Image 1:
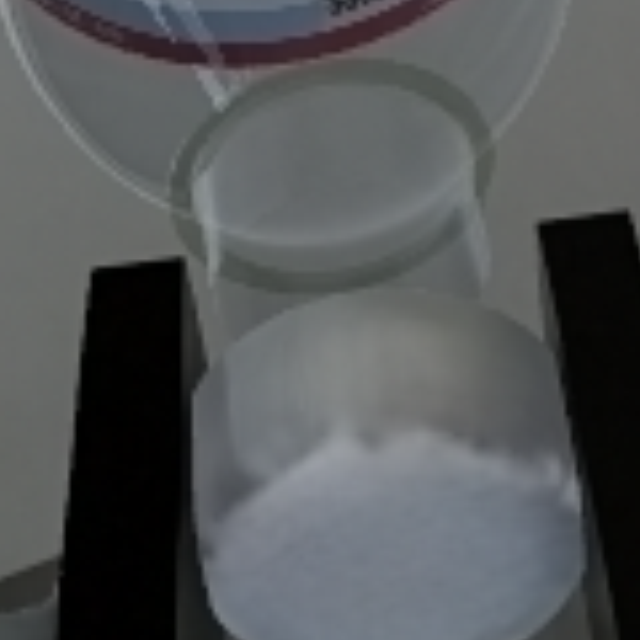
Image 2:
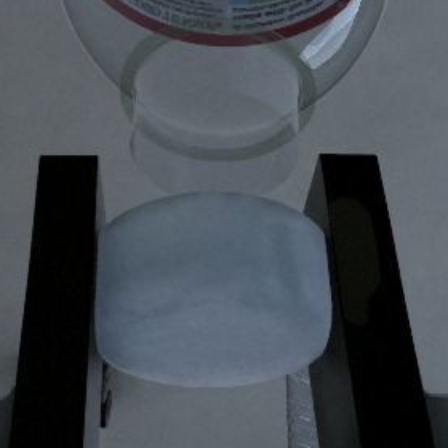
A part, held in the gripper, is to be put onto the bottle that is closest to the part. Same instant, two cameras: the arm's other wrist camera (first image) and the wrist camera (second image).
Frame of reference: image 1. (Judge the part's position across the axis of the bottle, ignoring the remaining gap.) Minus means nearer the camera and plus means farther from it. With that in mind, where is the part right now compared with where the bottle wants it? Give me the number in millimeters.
-2.0 mm

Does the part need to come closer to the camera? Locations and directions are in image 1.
No.

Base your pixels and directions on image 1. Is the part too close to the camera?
Yes.

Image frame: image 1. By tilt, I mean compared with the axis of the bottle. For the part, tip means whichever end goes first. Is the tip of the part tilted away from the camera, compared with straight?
Yes

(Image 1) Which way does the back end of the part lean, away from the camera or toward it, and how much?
Toward the camera, 5 degrees.

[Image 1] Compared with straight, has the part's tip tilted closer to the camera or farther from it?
Farther from the camera.

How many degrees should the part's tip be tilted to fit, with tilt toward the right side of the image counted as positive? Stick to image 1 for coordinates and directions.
-4°

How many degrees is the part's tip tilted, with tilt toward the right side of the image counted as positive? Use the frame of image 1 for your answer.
4°

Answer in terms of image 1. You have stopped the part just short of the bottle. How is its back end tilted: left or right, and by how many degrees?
Left, 4°
